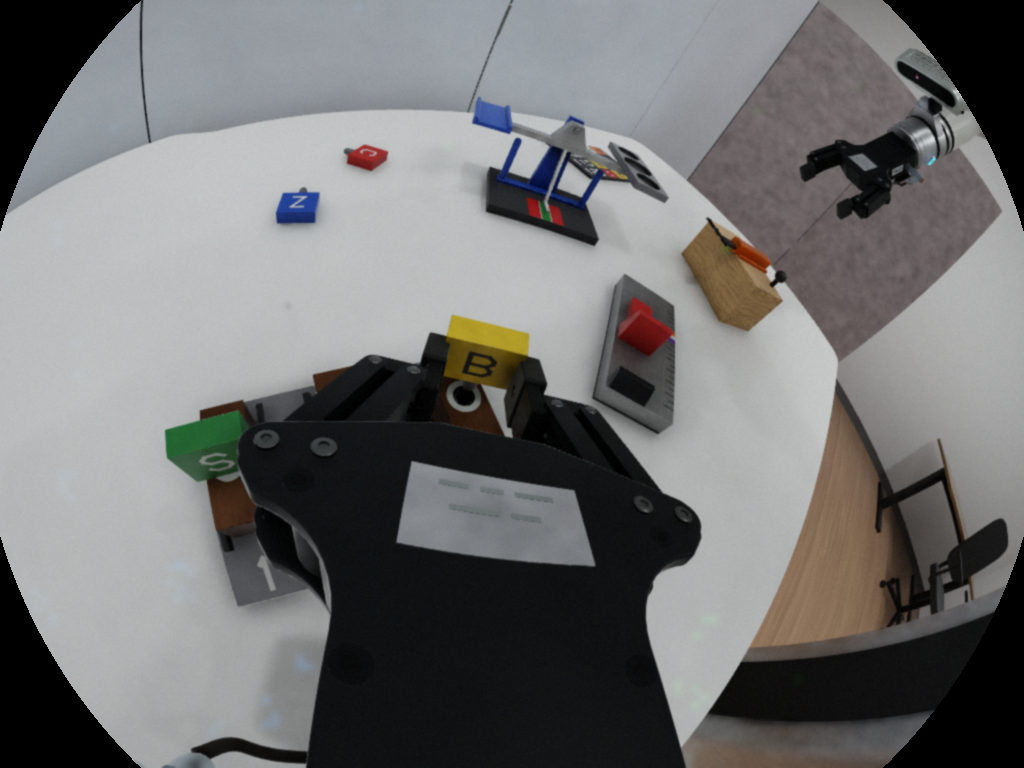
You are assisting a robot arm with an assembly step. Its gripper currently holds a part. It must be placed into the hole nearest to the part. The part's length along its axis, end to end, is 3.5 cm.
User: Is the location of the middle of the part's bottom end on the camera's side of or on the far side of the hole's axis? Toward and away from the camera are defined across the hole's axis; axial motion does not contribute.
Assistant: far side
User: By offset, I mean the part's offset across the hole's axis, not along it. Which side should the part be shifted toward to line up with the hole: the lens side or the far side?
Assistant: the lens side
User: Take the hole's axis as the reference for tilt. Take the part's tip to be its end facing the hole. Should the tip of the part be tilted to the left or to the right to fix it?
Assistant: The tip should be tilted to the left.
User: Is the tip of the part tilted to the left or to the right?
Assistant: The tip is tilted to the right.
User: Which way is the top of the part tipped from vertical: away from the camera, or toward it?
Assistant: toward
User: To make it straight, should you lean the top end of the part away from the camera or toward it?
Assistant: away
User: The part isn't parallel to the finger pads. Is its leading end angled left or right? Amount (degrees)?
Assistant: 0.6 degrees right
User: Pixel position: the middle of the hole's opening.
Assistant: (464, 395)
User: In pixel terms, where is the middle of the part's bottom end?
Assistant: (468, 386)
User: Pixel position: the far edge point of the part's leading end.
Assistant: (471, 381)
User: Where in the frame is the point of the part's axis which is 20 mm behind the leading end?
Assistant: (479, 359)
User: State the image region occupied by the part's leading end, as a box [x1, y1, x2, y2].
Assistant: [462, 380, 475, 392]
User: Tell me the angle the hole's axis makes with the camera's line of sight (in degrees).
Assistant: 32.4
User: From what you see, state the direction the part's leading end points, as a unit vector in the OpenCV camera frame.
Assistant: [-0.29, 0.47, 0.83]
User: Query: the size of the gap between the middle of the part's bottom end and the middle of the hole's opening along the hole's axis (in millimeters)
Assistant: 2.1
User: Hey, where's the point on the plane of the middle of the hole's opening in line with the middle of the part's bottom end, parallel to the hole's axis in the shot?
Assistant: (467, 388)
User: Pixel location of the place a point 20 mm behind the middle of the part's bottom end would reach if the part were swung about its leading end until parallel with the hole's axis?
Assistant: (483, 357)
